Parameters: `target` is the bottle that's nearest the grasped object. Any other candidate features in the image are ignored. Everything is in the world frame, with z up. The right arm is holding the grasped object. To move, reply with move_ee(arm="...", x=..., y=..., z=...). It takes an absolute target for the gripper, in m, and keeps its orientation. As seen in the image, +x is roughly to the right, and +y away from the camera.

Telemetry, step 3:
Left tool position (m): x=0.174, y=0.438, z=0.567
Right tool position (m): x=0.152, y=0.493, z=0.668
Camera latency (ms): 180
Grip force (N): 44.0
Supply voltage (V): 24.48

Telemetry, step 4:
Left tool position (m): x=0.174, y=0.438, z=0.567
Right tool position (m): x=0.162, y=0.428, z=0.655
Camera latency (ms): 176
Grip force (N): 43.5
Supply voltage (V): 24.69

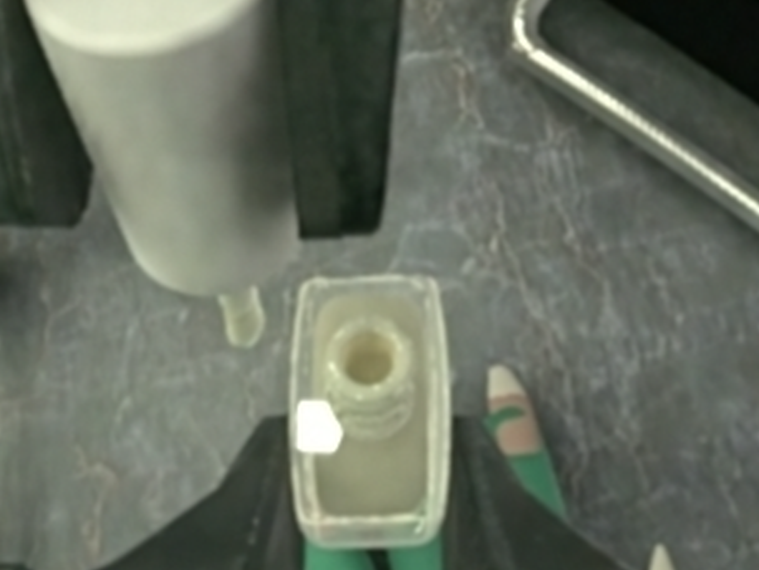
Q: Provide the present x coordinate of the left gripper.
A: 0.174 m
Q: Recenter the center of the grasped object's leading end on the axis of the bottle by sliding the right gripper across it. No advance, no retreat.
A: move_ee(arm="right", x=0.175, y=0.427, z=0.655)
